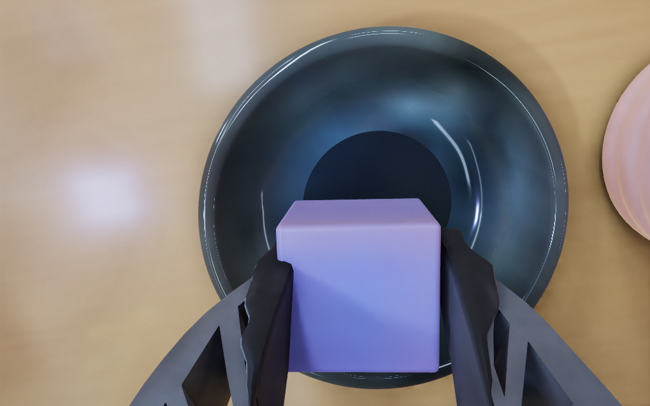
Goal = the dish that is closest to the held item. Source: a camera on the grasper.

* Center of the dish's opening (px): x=383, y=222
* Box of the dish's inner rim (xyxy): [217, 46, 553, 374]
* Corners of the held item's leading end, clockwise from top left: x=293, y=199, x=420, y=197, x=420, y=315, x=297, y=315
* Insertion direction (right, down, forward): [0.04, -0.21, 0.98]
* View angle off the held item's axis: 16 degrees
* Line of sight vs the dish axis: 15 degrees
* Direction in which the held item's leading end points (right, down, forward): [0.06, -0.17, 0.98]
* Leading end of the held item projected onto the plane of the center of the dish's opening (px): x=356, y=246
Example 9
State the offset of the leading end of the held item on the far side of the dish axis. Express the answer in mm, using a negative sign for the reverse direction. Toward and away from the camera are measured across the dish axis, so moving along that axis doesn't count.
5
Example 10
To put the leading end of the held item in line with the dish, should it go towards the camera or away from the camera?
Towards
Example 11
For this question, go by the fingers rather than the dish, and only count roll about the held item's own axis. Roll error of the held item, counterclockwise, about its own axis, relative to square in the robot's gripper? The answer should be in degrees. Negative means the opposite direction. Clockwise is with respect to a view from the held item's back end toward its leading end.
0
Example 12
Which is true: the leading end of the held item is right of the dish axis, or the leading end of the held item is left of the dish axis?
Left
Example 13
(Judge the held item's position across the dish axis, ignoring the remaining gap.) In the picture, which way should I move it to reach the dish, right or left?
right
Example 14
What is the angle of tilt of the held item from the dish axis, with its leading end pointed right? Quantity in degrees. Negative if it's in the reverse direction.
1
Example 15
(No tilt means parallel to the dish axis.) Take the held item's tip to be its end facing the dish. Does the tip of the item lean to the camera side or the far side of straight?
It leans to the far side, by 3°.
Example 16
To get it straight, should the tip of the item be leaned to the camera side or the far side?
Lean it 3° to the camera side.
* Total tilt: 3 degrees
